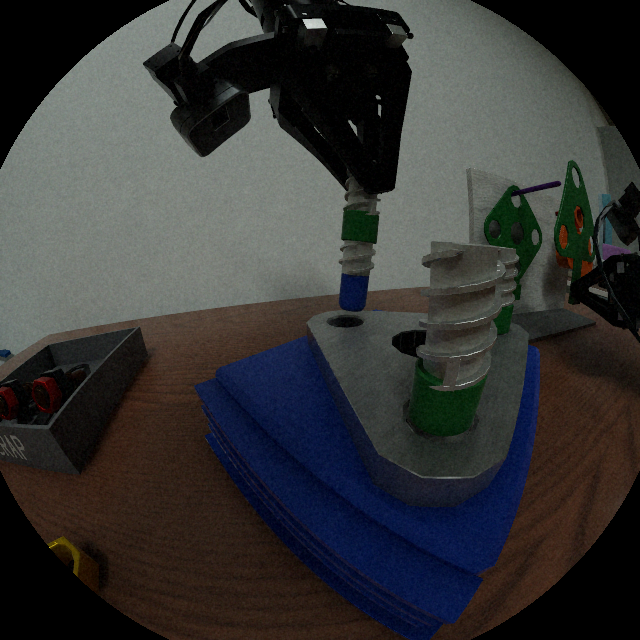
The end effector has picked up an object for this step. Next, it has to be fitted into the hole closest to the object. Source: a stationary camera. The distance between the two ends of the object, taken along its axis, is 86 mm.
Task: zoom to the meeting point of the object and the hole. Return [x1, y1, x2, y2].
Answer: [290, 180, 450, 340]
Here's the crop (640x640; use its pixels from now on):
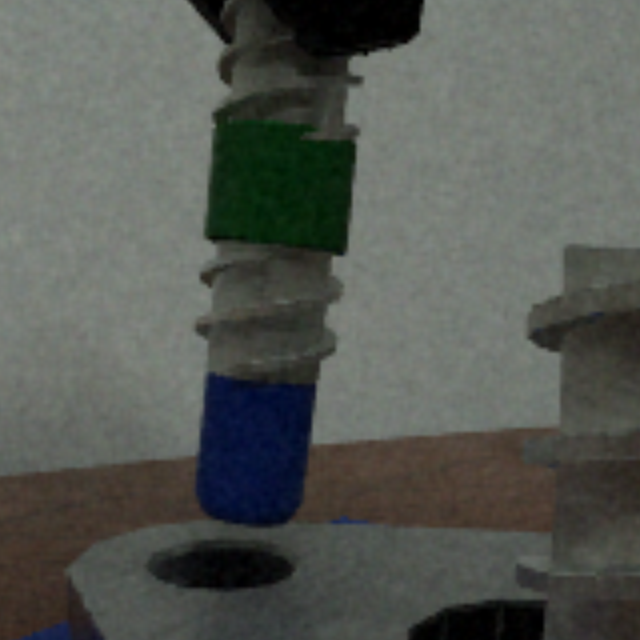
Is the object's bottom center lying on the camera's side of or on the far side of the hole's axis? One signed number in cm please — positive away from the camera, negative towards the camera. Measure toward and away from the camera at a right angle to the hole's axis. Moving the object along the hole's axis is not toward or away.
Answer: -0.16
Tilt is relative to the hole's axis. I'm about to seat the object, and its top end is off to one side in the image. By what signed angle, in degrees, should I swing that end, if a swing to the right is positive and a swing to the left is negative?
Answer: -8°
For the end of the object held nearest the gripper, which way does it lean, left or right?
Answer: right
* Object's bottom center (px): (245,515)
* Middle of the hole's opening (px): (224,562)
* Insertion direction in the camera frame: [0.05, 0.95, 0.32]
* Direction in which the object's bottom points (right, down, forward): [-0.08, 0.95, 0.29]
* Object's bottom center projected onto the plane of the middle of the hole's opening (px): (246,565)
